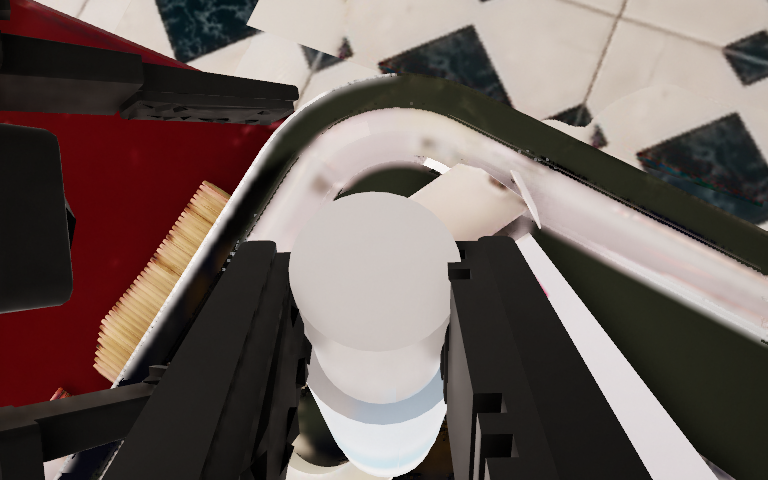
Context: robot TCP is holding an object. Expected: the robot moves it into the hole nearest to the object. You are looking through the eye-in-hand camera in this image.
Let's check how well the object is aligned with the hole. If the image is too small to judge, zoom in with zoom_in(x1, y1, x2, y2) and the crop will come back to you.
zoom_in(170, 70, 580, 480)
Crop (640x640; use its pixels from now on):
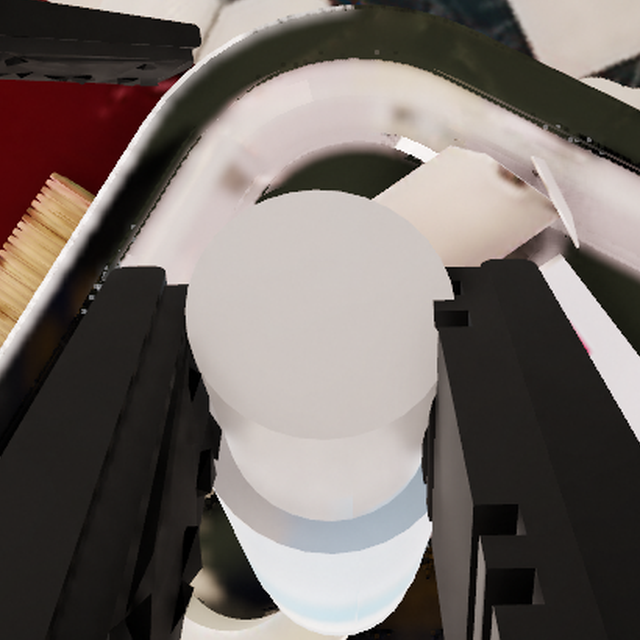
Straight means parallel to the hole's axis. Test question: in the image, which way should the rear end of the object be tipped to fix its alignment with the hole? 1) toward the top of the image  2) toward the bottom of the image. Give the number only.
2
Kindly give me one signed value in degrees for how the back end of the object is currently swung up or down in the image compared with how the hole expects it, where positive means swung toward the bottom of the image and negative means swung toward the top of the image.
-13°
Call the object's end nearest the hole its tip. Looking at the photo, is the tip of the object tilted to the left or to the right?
To the left.
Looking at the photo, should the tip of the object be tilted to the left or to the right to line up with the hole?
To the right.
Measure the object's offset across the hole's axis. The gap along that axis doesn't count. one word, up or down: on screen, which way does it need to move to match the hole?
up
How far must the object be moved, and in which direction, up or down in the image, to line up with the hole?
0.6 mm up
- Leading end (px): (336, 554)
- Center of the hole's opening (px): (232, 541)
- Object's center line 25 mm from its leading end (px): (333, 516)
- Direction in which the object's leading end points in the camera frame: [0.01, 0.43, 0.90]
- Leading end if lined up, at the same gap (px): (199, 549)
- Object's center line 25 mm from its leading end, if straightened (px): (318, 566)
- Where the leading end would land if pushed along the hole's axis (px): (348, 545)
